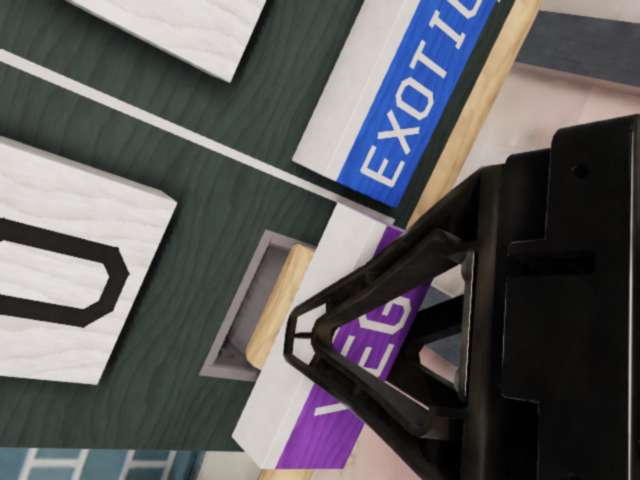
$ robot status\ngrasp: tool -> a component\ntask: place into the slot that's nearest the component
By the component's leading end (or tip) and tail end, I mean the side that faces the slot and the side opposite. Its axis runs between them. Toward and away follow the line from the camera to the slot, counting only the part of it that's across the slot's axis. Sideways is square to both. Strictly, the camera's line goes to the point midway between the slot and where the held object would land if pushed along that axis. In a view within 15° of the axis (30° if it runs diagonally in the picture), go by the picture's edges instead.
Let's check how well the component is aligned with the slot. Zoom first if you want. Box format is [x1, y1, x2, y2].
[150, 210, 420, 480]
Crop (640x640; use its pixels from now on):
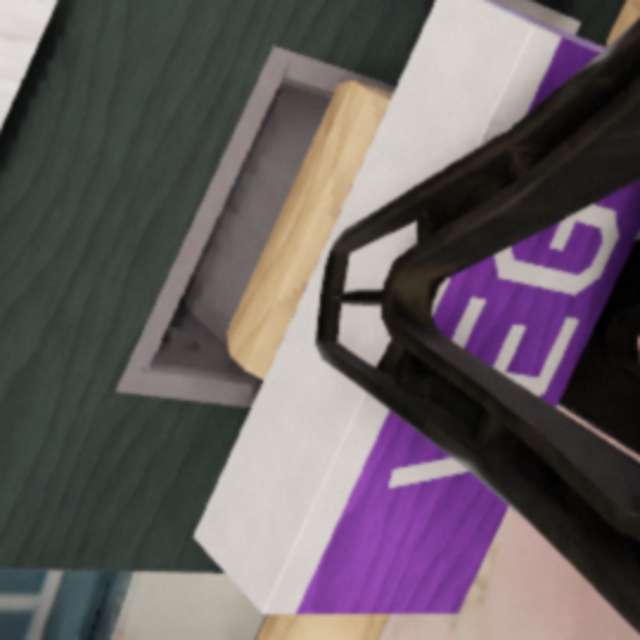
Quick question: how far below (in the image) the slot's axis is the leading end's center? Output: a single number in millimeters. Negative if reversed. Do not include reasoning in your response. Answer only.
-6.2
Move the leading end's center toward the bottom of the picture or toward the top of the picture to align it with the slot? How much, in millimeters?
6.2 mm down
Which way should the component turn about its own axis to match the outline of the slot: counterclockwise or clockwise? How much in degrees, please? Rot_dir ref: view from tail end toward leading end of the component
0 degrees
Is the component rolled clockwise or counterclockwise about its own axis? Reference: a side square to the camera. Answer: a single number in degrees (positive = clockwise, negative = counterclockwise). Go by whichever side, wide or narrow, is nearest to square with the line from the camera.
-17
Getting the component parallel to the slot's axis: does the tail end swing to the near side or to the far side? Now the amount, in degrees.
1 degree to the far side
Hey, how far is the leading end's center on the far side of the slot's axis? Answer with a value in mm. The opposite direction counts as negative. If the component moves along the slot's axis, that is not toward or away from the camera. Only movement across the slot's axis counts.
3.0
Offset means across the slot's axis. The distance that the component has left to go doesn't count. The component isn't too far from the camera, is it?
Yes, it is.
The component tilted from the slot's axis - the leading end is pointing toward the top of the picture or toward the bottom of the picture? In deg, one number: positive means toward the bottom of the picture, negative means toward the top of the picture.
1
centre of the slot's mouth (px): (273, 238)
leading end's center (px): (322, 218)
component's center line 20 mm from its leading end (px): (412, 284)
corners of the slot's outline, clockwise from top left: (282, 80), (390, 115), (264, 382), (150, 367)
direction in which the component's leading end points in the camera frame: [-0.60, -0.35, 0.72]
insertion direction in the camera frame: [-0.60, -0.36, 0.71]
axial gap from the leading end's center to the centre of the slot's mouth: 2.2 mm
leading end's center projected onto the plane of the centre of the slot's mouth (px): (313, 211)
